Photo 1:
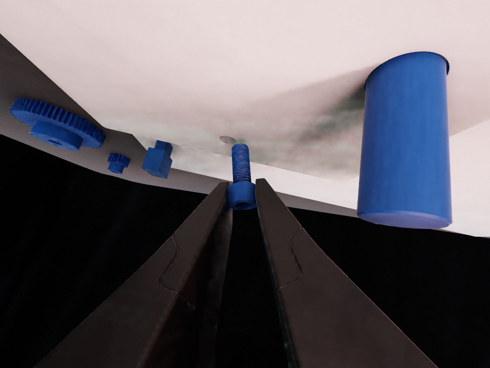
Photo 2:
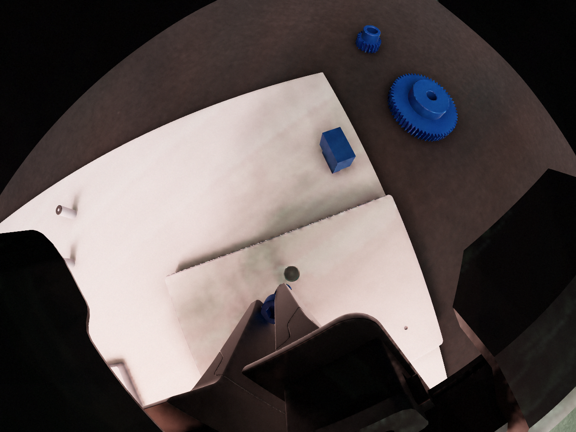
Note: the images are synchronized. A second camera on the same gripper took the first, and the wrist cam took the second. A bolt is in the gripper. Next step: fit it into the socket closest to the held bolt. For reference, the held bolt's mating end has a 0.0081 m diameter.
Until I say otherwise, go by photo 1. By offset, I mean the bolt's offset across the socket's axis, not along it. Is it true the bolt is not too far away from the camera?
Yes

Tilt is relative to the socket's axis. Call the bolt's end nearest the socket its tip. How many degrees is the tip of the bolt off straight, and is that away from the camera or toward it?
14°, away from the camera

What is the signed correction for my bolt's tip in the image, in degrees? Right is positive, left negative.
13°

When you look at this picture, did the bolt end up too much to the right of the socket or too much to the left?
right

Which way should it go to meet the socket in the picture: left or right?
Left

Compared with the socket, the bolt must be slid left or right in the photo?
Left
